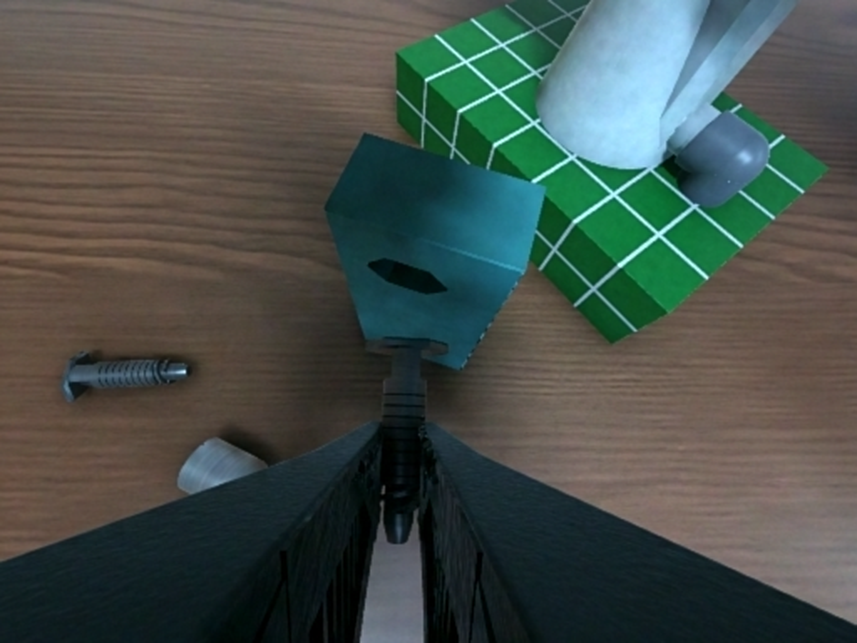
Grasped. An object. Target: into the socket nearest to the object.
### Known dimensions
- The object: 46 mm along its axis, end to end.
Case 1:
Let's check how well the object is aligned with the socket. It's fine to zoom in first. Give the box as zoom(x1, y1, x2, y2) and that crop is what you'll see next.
zoom(170, 210, 590, 630)
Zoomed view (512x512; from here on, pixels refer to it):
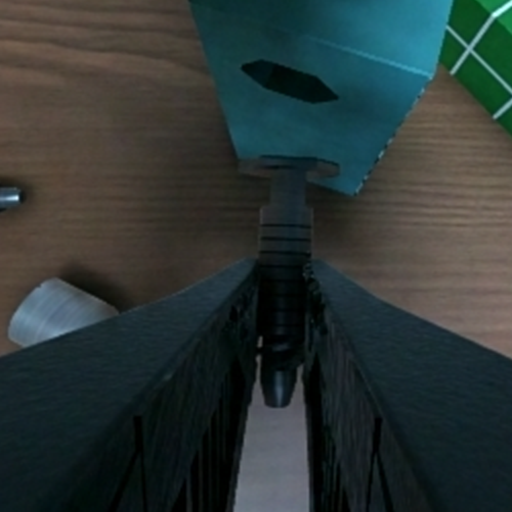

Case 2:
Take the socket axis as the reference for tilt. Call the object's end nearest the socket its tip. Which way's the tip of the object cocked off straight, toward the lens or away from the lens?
Toward

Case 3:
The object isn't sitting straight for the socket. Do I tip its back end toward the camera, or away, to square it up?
Toward

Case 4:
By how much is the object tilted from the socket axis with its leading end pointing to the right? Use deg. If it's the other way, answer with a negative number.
-17

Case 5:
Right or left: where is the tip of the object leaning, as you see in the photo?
left

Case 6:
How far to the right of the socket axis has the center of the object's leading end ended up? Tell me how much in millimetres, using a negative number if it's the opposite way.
6

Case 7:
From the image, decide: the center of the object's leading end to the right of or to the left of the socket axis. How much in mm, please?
6 mm right
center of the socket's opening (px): (288, 82)
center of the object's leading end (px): (289, 161)
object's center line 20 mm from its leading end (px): (284, 258)
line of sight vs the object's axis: 78°
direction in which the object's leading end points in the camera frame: [0.03, -0.96, 0.27]
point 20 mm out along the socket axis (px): (257, 161)
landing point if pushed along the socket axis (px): (315, 91)
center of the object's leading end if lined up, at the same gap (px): (261, 151)
